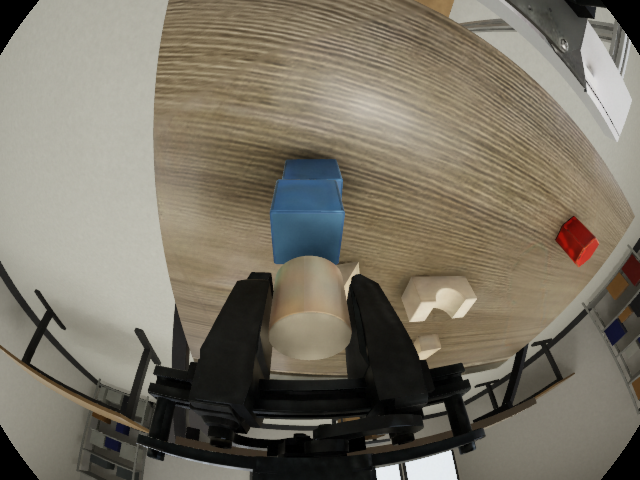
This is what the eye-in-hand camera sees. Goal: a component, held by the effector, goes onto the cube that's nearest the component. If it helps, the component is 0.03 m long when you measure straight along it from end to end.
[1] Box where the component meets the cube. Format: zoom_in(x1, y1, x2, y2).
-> zoom_in(180, 140, 440, 400)
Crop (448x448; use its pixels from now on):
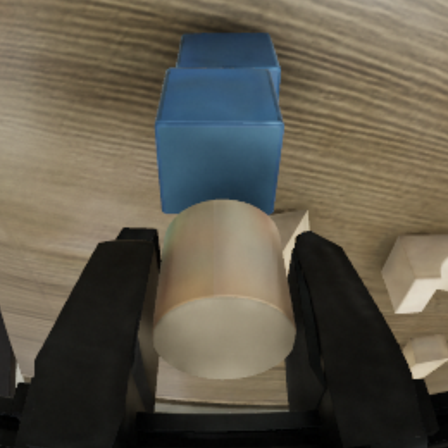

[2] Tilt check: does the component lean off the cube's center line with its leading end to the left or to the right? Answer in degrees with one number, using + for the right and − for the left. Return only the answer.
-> 1

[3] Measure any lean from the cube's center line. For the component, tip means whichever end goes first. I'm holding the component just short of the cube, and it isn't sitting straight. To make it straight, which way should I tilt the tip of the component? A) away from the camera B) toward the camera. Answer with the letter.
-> B

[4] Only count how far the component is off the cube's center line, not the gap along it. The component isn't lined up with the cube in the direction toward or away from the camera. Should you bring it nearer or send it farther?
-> Nearer

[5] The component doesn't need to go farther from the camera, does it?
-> No, it doesn't.
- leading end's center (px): (222, 245)
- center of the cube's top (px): (218, 173)
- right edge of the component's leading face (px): (280, 243)
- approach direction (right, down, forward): [-0.05, -0.62, 0.78]
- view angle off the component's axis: 42 degrees
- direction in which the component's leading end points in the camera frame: [-0.04, -0.53, 0.85]
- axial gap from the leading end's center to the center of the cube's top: 9.0 mm
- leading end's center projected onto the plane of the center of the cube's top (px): (221, 219)
